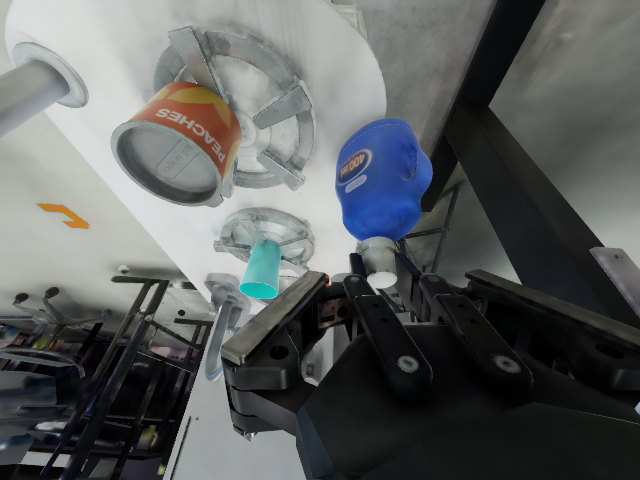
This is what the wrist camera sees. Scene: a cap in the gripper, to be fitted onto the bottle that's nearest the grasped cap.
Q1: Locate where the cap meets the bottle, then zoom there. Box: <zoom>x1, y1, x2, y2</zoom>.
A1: <zoom>320, 220, 420, 320</zoom>
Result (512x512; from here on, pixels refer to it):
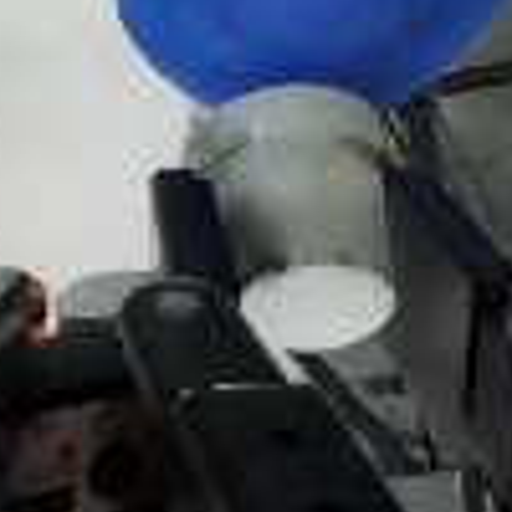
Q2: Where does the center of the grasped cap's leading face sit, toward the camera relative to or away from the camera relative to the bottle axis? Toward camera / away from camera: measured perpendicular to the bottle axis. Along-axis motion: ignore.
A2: Away
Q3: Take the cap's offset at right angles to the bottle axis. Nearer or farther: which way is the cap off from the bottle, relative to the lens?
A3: Farther
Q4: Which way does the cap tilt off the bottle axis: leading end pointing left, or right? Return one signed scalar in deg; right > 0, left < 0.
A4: -3
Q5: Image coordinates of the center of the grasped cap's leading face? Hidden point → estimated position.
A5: [286, 147]
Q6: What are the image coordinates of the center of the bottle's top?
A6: [338, 92]
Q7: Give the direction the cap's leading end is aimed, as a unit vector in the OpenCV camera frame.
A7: [0.03, -0.75, 0.66]
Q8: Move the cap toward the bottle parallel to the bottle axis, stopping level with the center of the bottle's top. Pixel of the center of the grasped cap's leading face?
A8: [284, 121]
